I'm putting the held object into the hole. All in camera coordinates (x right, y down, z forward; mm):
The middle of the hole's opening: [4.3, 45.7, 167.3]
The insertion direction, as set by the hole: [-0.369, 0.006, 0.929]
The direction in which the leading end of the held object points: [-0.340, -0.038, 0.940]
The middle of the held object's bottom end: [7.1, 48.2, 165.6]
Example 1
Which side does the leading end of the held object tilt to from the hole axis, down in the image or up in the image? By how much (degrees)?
Up, 3°

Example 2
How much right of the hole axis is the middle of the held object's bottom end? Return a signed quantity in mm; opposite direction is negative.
2.0

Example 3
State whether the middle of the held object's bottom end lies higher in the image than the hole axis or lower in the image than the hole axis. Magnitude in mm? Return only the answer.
Lower, 2.5 mm

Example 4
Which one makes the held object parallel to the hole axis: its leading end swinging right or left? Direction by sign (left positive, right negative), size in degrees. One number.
2
